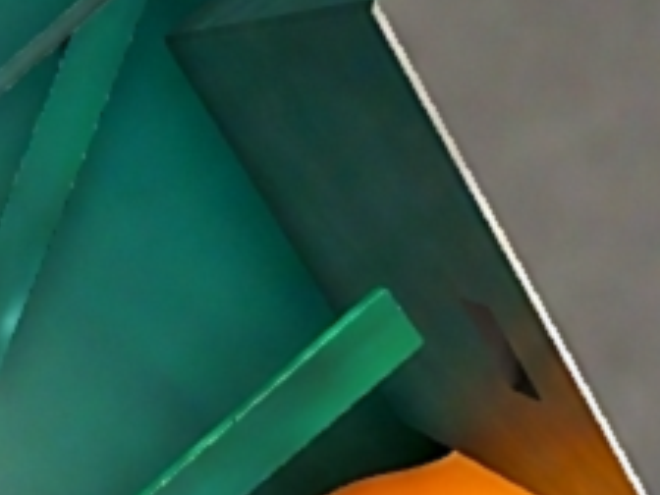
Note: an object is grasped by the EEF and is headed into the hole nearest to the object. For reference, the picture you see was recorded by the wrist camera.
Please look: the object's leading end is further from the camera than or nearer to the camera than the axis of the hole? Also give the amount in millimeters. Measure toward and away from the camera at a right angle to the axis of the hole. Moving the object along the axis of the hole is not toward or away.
8.7 mm nearer
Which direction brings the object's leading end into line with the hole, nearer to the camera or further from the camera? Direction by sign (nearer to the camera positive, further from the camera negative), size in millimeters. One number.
-8.7
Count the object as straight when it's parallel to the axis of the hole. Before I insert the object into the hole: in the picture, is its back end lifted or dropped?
Dropped
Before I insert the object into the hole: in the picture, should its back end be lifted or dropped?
Lifted
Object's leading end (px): [402, 313]
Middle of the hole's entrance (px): [500, 349]
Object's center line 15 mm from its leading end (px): [291, 410]
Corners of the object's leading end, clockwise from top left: [379, 284], [386, 287], [425, 342], [419, 338]
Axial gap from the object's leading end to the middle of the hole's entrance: 8.0 mm
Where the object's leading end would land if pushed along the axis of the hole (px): [467, 265]
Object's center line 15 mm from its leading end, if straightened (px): [285, 401]
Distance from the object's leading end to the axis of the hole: 12.8 mm
